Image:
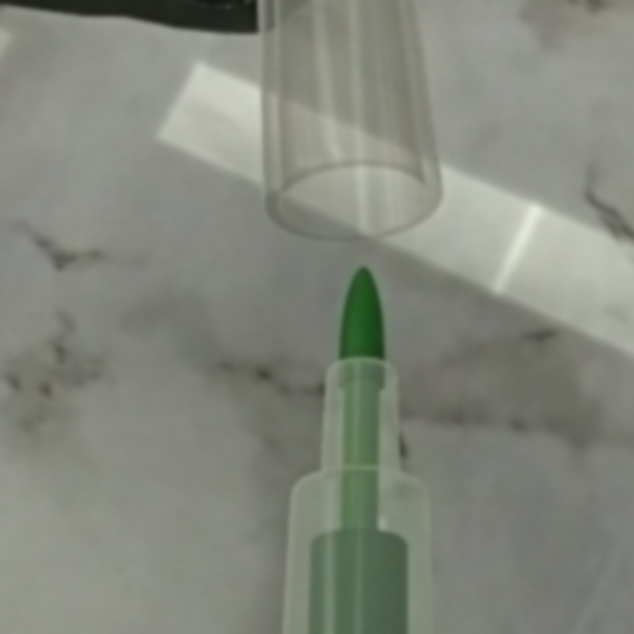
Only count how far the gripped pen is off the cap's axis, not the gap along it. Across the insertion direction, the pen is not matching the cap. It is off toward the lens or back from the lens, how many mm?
Back from the lens, 2.3 mm.

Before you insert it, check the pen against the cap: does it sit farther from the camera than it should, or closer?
Farther

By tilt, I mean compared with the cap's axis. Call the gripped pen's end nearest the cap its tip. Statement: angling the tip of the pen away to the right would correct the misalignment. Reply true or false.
false

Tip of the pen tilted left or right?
Right

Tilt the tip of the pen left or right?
Left
